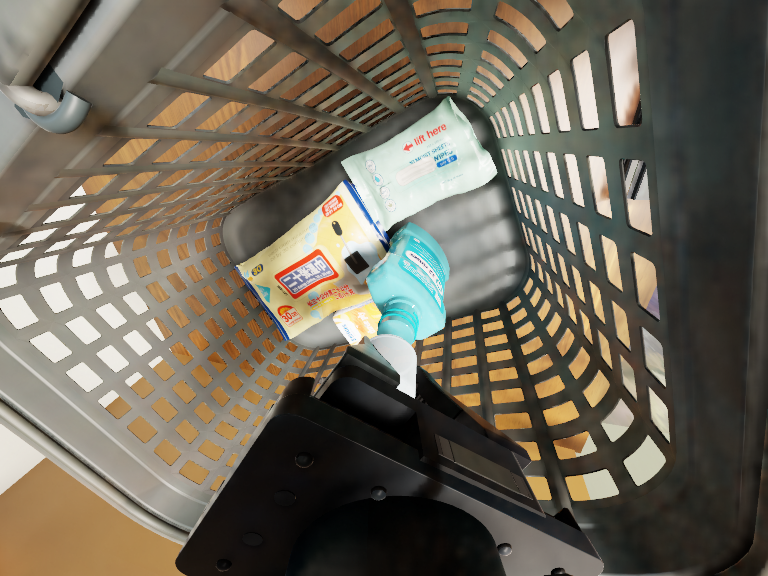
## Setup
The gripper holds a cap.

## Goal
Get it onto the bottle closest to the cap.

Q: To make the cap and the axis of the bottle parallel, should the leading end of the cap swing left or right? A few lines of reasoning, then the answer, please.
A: Leading end at [388, 353]
10 mm back along its center line: [386, 365]
If it were straight, that would be at [384, 365]
The difference has a component of 2.3 px right
At about 1.73 px/mm, that's 2.3 / 1.73 = 1.3 mm
Its rear end leans asin(1.3 / 10) = 7° that way, so its leading end points left
Final answer: Right
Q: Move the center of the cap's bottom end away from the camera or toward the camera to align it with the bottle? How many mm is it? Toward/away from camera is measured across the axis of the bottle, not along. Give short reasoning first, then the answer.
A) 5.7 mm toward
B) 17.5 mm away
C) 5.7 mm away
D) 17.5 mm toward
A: Leading end at [388, 353], bottle at [394, 336]
Gap along the axis ≈ 23.8 mm
Pushed straight on, it lands at [395, 330]
Its miss has a component of 6.4 px toward the camera
Scale that way ≈ 1.13 px/mm
Offset = 6.4 / 1.13 = 5.7 mm
Final answer: C
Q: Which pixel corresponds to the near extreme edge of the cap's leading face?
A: [394, 335]
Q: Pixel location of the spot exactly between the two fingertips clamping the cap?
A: [385, 359]
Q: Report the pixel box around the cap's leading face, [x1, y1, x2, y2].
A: [363, 334, 412, 371]
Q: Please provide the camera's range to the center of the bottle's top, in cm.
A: 19.7 cm
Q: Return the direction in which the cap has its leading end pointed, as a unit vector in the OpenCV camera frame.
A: [0.10, -0.49, 0.86]
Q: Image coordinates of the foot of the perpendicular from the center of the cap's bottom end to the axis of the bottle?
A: [387, 360]
